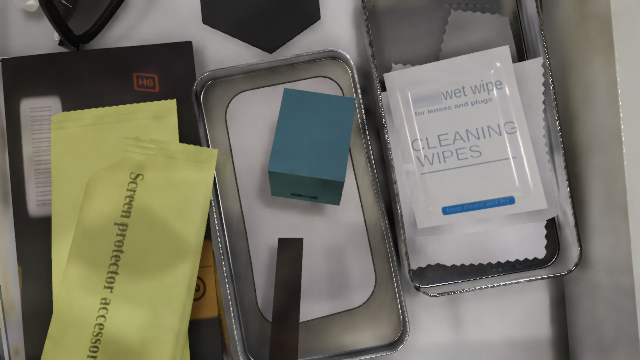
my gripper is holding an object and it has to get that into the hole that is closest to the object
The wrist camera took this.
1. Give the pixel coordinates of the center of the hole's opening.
(304, 196)
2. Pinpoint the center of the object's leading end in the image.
(290, 237)
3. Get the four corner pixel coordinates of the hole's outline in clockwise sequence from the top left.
(290, 192), (318, 196), (318, 199), (290, 195)
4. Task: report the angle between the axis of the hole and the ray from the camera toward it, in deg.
69 degrees
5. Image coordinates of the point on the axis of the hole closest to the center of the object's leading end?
(298, 234)
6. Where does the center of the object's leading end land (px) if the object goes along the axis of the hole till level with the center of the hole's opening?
(297, 200)
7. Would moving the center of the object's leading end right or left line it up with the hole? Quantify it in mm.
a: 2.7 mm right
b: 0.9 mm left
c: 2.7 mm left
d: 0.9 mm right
a
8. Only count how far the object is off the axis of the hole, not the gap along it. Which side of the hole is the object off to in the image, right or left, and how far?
Left, 2.7 mm
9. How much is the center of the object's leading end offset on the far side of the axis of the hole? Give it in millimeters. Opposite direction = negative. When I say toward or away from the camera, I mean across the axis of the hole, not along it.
5.9
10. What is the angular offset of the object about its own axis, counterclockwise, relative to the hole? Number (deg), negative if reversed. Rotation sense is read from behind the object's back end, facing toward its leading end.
-3
